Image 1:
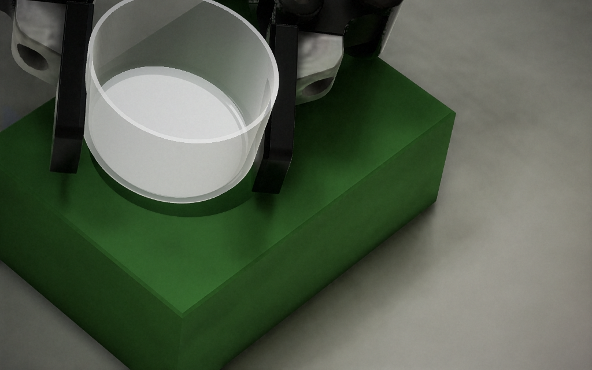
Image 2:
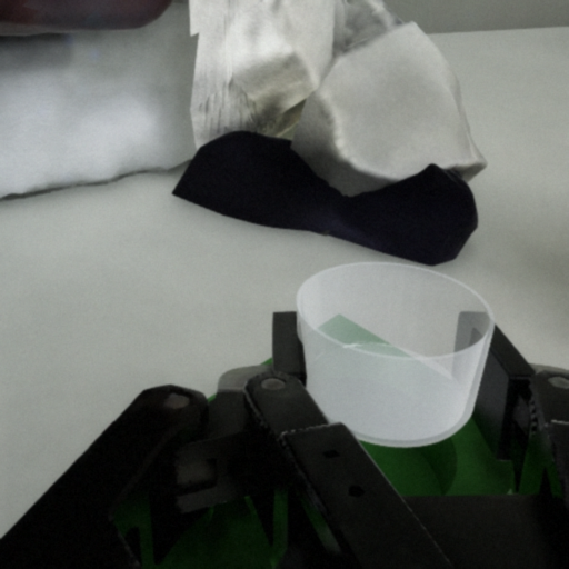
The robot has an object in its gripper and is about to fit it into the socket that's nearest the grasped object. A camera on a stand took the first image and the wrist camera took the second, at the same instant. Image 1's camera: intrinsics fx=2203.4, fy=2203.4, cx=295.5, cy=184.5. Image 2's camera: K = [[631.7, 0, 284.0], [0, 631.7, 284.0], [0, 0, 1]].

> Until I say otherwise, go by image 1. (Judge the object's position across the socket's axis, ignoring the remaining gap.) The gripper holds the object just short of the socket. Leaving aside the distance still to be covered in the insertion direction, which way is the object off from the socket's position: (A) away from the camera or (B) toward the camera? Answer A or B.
B
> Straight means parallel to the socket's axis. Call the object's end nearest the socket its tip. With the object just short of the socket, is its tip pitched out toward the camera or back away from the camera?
Back away from the camera
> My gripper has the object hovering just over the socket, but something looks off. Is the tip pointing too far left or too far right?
Too far left.
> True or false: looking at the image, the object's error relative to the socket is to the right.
False
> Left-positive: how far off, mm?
3.2 mm
